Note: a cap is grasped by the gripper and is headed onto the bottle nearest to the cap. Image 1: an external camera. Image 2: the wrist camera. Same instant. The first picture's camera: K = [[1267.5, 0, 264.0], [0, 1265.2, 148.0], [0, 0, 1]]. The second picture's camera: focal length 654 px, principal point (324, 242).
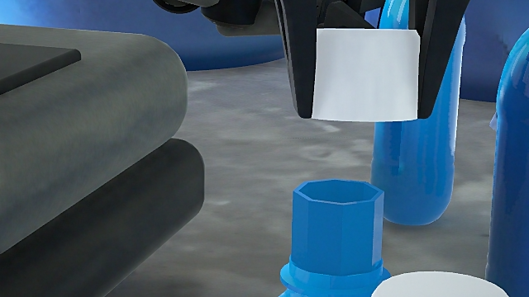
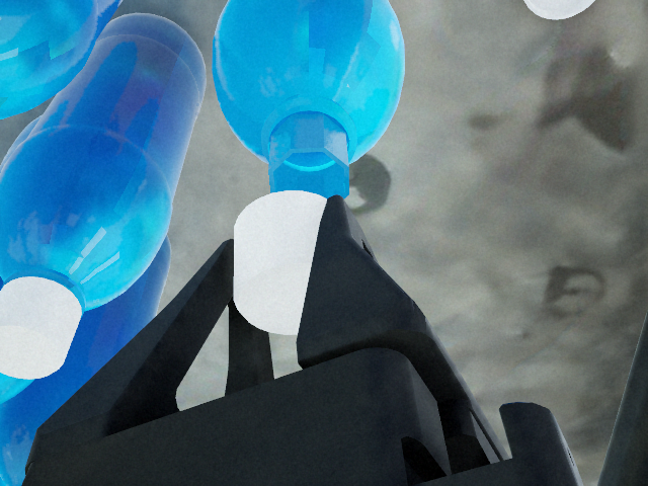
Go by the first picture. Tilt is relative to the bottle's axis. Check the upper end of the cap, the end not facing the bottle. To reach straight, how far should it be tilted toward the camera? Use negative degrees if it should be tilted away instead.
9°
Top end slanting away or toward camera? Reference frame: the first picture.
away
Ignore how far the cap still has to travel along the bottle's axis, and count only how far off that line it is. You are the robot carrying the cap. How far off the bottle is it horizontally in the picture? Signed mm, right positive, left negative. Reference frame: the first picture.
+5.7 mm
